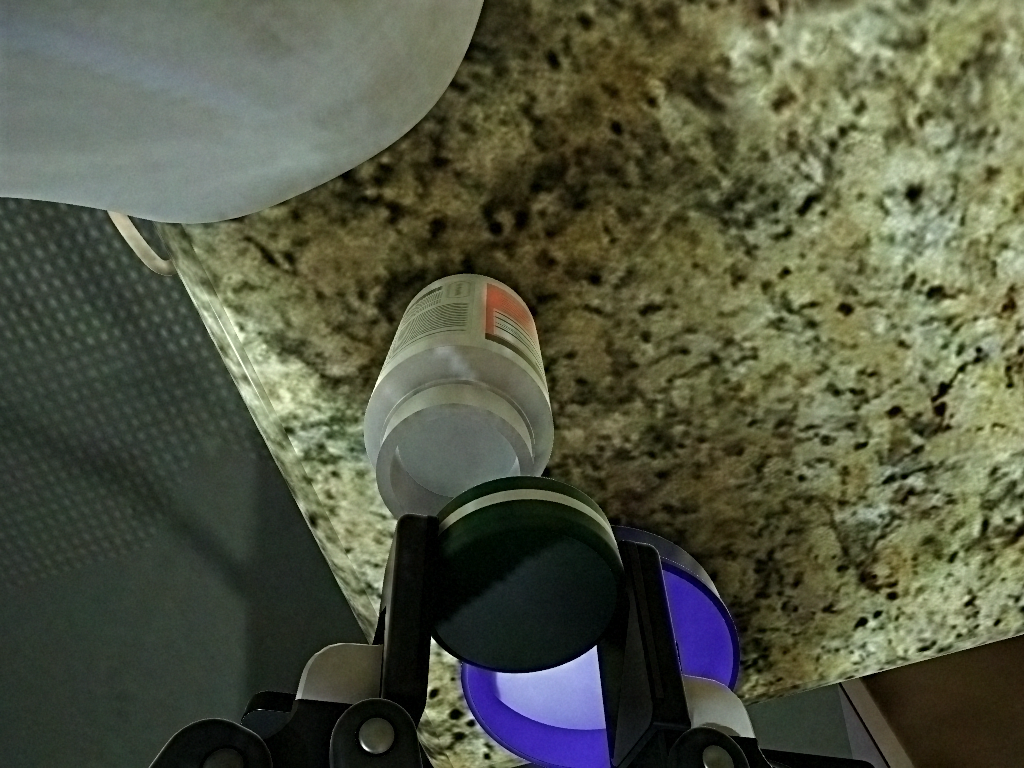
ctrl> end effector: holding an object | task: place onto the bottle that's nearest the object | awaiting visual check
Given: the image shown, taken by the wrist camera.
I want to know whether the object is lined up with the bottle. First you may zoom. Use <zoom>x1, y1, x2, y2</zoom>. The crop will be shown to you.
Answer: <zoom>320, 300, 740, 720</zoom>
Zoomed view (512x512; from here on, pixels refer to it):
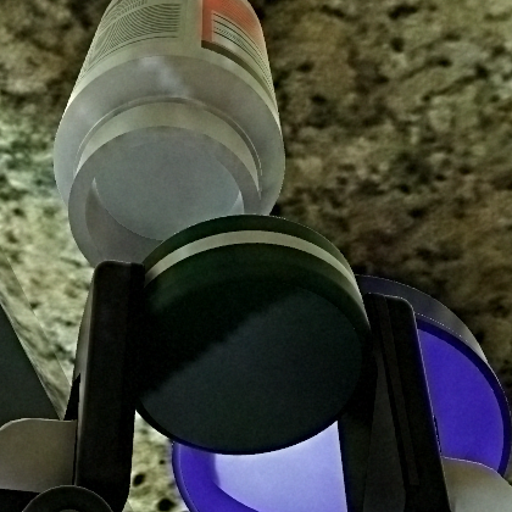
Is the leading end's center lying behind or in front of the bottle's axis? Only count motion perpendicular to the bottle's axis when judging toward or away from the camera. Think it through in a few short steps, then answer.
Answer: Leading end at [241, 310], bottle at [164, 214]
Gap along the axis ≈ 27.5 mm
Pushed straight on, it lands at [236, 227]
Its miss has a component of 12.4 px away from the viewer
Scale that way ≈ 4.48 px/mm
Offset = 12.4 / 4.48 = 2.8 mm
Final answer: behind
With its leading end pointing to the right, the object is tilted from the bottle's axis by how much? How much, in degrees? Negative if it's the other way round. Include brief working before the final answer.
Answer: Leading end at [241, 310]
10 mm back along its center line: [246, 352]
If it were straight, that would be at [243, 347]
The difference has a component of 3.6 px to the right
At about 6.33 px/mm, that's 3.6 / 6.33 = 0.6 mm
Its rear end leans asin(0.6 / 10) = 3° that way, so its leading end points to the left
Final answer: -3
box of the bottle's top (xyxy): [67, 125, 261, 296]
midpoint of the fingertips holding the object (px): [243, 303]
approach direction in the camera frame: [-0.02, -0.37, 0.93]
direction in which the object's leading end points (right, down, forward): [-0.08, -0.47, 0.88]
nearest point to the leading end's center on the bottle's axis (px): [156, 295]
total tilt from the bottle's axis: 7 deg
